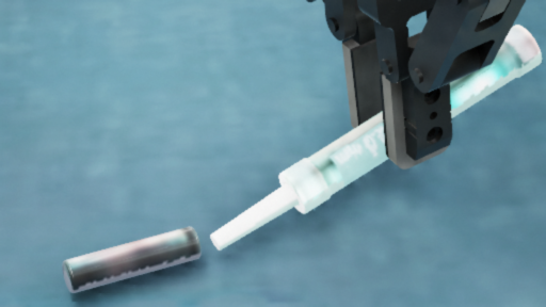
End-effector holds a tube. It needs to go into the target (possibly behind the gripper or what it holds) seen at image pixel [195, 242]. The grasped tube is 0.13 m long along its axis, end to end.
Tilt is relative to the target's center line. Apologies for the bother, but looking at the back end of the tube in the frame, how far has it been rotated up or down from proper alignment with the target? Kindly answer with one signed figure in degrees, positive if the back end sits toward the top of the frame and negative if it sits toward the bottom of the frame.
+17°

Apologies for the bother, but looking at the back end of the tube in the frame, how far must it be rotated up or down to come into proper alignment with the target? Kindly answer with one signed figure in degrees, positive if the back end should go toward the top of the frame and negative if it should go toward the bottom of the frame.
-17°

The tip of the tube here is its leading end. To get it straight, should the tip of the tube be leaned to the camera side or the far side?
Lean it 5° to the camera side.

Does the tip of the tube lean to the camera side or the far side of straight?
It leans to the far side, by 5°.

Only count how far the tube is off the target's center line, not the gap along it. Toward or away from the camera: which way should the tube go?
Away from the camera

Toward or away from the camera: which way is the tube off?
Toward the camera

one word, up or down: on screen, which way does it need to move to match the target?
up

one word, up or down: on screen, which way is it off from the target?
down
